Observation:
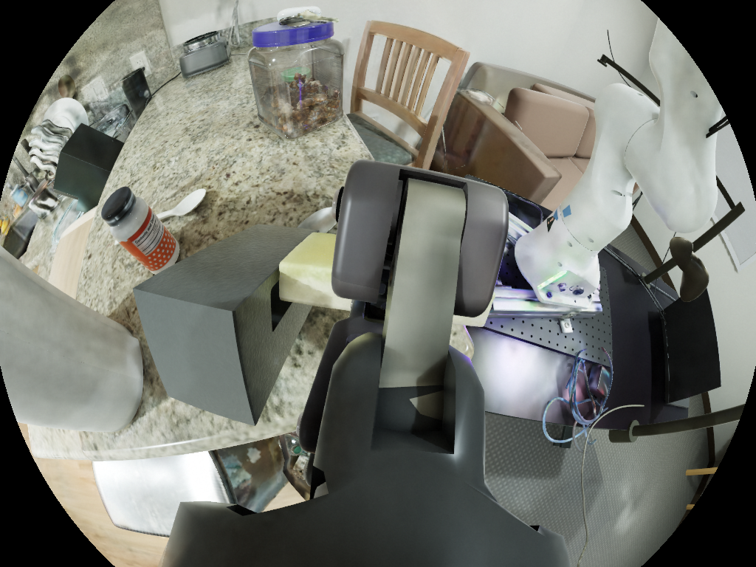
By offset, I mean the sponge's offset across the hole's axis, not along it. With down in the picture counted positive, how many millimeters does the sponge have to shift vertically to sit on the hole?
15.4 mm

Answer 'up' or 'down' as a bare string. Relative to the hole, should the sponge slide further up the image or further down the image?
down

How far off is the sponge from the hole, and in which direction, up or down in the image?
15.4 mm up
